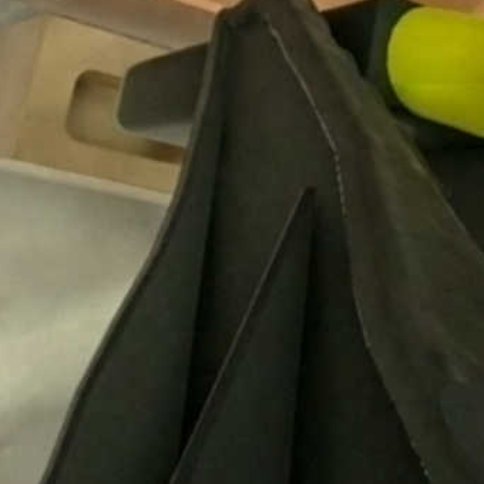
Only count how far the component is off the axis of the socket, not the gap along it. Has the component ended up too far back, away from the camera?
No

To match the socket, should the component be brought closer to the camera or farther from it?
Farther

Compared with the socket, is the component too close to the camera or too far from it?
Too close
